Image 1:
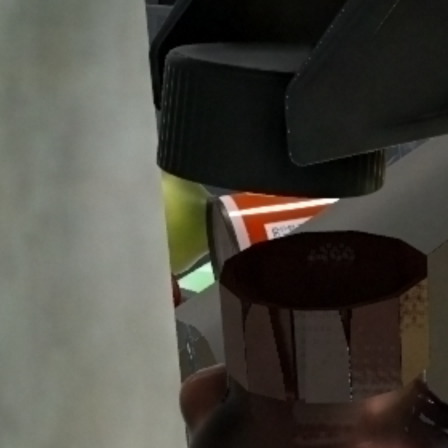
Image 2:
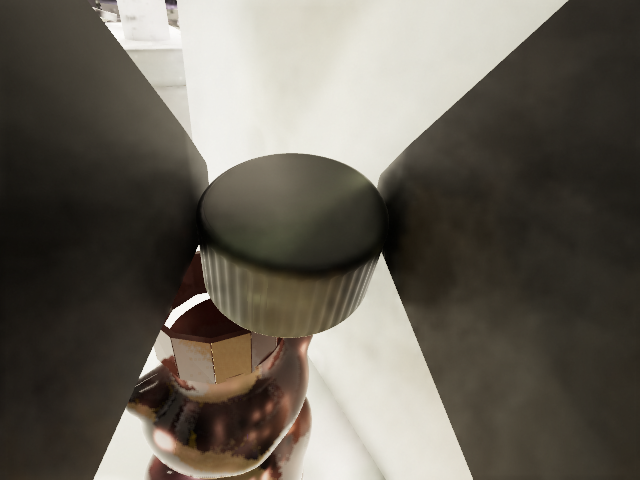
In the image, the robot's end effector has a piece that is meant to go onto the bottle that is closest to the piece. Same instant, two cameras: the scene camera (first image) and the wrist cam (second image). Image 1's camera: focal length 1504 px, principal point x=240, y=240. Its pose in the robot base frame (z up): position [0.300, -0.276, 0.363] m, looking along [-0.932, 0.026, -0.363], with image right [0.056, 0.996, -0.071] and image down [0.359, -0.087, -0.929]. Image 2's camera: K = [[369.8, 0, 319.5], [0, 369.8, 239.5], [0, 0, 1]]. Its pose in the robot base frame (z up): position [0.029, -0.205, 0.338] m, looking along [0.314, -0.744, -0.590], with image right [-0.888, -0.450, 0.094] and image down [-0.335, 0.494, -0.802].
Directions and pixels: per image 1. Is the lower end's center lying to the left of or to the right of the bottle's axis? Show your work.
Lower end at x=268, y=175, bottle at x=324, y=268
Gap along the axis ≈ 10.7 mm
Pushed straight on, it lands at x=272, y=234
Its miss has a component of 49.1 px left
Scale that way ≈ 6.04 px/mm
Offset = 49.1 / 6.04 = 8.1 mm
Answer: Left
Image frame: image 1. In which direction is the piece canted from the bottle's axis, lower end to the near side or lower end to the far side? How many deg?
Near side, 7°
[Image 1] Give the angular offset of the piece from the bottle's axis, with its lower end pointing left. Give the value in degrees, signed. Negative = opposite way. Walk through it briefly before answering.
Lower end at x=268, y=175
20 mm back along its center line: x=279, y=57
If it were straight, that would be at x=260, y=59
The difference has a component of 19.0 px right
At about 6.1 px/mm, that's 19.0 / 6.1 = 3.1 mm
Its top leans asin(3.1 / 20) = 9° that way, so its lower end points left
Answer: 9
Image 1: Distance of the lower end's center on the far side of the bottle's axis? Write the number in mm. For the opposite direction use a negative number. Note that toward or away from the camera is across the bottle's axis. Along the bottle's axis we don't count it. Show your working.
Image 1: lower end at x=268, y=175, bottle at x=324, y=268
Image 2: lower end at x=289, y=264, bottle at x=215, y=288
Let g be the gap along the axis, d the offset away from image 1's camera, and s the offset to the right in image 1
s ≈ -8.1 mm
In image 1 it looks 16.1 mm out along the axis: 0.92 g + 0.38 d + 0.01 s = 16.1
In image 2 it looks 3.4 mm out along the axis: 0.73 g - 0.51 d - 0.47 s = 3.4
Solving: g = 10.8 mm, d = 16.3 mm
Answer: 16.3
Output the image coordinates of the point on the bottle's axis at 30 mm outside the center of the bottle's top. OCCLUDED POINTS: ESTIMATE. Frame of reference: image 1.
x=314, y=87
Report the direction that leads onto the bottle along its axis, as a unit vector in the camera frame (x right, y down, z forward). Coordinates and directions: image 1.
[0.07, 0.93, 0.36]
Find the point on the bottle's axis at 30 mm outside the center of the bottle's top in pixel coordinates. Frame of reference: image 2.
x=205, y=181
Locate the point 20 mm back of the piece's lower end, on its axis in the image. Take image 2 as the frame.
x=294, y=200
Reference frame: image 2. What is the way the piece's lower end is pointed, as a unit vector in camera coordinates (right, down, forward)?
[-0.11, 0.67, 0.73]
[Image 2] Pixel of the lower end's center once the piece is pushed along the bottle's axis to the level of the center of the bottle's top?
x=287, y=296
